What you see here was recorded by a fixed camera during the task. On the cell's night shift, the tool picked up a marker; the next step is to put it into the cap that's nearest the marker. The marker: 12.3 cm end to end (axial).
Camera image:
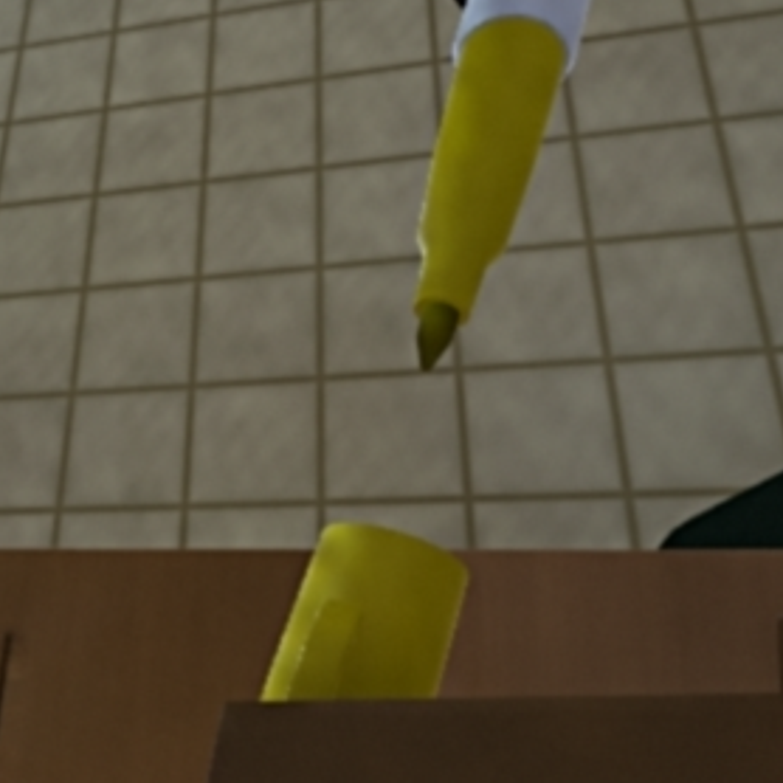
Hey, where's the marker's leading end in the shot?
(425, 368)
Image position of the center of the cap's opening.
(392, 556)
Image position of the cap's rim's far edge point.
(386, 574)
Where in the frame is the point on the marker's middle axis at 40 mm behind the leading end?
(519, 31)
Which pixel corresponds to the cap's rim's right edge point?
(458, 576)
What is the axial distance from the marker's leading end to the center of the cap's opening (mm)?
17.7 mm
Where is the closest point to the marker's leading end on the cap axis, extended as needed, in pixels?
(447, 386)
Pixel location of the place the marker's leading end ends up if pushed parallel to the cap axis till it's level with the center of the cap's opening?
(368, 540)
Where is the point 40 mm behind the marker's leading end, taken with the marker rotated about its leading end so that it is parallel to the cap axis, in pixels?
(533, 45)
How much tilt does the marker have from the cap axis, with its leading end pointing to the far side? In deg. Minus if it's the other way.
2
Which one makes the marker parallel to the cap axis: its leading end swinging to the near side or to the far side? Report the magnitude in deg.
Near side, 2 deg
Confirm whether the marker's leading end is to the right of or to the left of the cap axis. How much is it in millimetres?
Left, 2.4 mm
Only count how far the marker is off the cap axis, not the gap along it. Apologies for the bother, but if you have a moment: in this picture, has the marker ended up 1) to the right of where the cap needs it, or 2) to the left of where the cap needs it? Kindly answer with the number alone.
2
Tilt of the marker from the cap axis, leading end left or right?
Right
